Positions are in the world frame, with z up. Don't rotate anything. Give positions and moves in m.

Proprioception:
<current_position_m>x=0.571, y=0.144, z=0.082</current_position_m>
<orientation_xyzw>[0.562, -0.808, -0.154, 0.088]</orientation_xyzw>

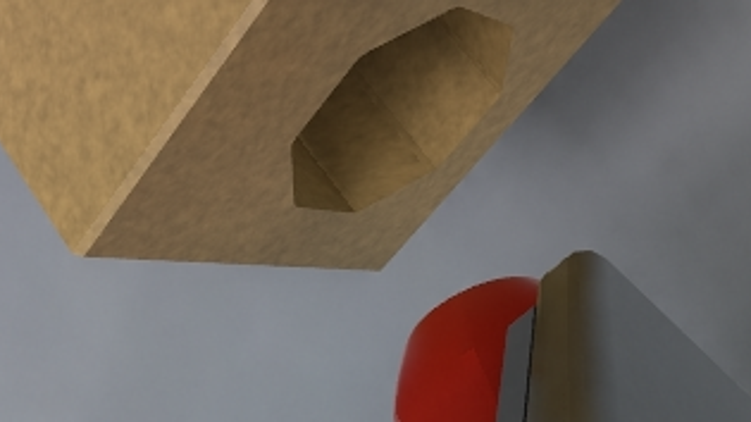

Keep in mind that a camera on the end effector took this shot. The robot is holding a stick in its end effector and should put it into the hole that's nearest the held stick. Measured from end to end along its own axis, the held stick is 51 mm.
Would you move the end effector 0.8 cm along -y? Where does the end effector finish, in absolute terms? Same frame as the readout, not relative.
x=0.571, y=0.136, z=0.082
